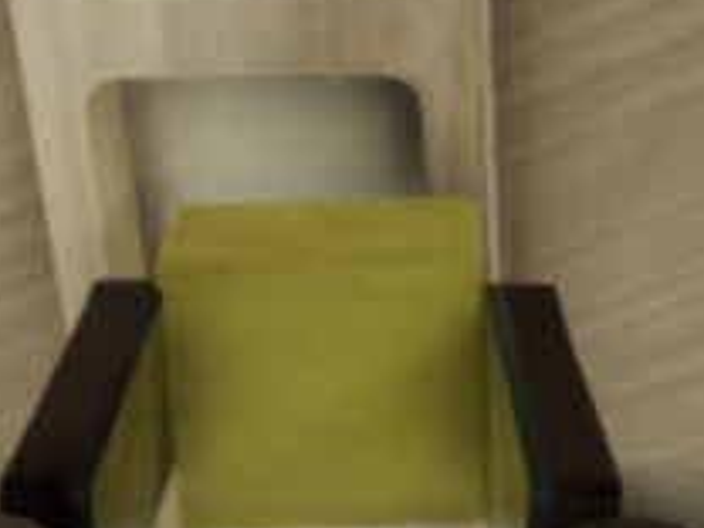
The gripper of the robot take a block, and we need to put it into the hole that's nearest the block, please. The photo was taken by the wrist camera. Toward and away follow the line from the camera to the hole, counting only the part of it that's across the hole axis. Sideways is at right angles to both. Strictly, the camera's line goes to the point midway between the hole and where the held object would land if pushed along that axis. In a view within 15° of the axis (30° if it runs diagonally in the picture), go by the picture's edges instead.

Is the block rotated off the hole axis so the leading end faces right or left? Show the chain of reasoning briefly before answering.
Leading end at [332, 325]
10 mm back along its center line: [328, 371]
If it were straight, that would be at [315, 372]
The difference has a component of 11.6 px right
At about 9.59 px/mm, that's 11.6 / 9.59 = 1.2 mm
Its tail end leans asin(1.2 / 10) = 7° that way, so its leading end points left
Answer: left

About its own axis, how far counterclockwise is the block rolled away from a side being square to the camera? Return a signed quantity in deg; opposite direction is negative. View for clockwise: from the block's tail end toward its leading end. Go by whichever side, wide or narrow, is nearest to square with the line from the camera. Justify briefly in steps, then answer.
Across its leading end, its midline runs from [189, 329] to [474, 320]
Square to the camera, that would run from [188, 314] to [474, 335]
So it's rolled about 7° counterclockwise
Answer: 7

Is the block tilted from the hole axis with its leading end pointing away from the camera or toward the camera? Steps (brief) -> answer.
If it were straight, the block would be seen about 31° from end-on
It's seen about 28° from end-on
Its tail end leans 31 - 28 = 3° toward the camera, so its leading end points away from the camera
Answer: away

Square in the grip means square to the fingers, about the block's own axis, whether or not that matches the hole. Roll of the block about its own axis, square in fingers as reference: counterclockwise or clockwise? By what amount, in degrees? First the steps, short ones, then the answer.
Across its leading end, its midline runs from [189, 329] to [474, 320]
Square in the fingers, that would run from [188, 322] to [474, 327]
So it's rolled about 3° counterclockwise
Answer: 3° counterclockwise

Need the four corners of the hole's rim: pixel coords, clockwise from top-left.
[81, 79], [421, 76], [436, 380], [125, 373]

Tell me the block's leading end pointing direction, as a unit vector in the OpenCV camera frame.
[-0.02, -0.36, 0.93]

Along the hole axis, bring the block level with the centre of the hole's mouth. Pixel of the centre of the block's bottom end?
[349, 277]

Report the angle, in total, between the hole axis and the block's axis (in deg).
8
